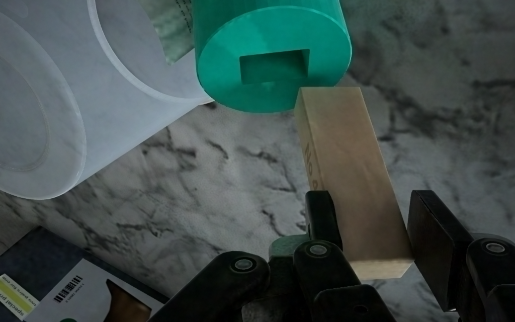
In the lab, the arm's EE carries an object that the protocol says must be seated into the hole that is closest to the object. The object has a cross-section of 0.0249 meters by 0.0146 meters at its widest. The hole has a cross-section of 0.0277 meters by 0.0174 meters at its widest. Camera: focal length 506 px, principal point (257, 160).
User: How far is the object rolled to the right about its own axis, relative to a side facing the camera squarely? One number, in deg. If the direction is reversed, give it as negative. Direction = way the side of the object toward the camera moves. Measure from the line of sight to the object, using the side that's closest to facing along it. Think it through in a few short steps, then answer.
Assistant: Across its leading end, its midline runs from (296, 98) to (355, 98)
Square to the camera, that would run from (296, 107) to (356, 90)
So it's rolled about 23° to the right
=> 23
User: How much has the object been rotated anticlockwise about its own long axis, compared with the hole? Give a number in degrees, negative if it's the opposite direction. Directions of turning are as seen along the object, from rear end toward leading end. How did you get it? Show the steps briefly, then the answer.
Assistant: Across its leading end, its midline runs from (296, 98) to (355, 98)
Matched to the hole, that would run from (295, 102) to (356, 95)
So it's rolled about 9° clockwise
=> -9
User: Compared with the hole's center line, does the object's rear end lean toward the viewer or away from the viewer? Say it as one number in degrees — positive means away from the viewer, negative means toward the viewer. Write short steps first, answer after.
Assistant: If it were straight, the object would be seen about 54° from end-on
It's seen about 49° from end-on
Its rear end leans 54 - 49 = 5° toward the viewer, so its leading end points away from the viewer
=> -5
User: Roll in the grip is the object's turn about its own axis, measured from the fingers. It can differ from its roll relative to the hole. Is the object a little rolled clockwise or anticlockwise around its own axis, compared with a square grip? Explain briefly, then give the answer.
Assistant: Across its leading end, its midline runs from (296, 98) to (355, 98)
Square in the fingers, that would run from (295, 101) to (355, 95)
So it's rolled about 7° clockwise
=> Clockwise
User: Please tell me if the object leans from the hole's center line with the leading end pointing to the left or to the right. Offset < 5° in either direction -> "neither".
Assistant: neither
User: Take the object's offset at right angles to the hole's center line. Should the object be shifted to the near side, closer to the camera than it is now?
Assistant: Yes
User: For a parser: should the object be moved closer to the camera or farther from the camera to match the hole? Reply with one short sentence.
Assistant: It should be moved closer to the camera.
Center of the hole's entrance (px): (274, 67)
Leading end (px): (325, 98)
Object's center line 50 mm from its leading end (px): (354, 203)
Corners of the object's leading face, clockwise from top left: (299, 86), (359, 85), (350, 110), (293, 111)
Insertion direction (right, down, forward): [-0.12, -0.85, 0.51]
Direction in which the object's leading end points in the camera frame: [-0.12, -0.80, 0.59]
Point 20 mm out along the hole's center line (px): (281, 107)
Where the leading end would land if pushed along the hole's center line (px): (320, 75)
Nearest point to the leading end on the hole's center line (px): (278, 91)
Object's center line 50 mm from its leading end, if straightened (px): (351, 209)
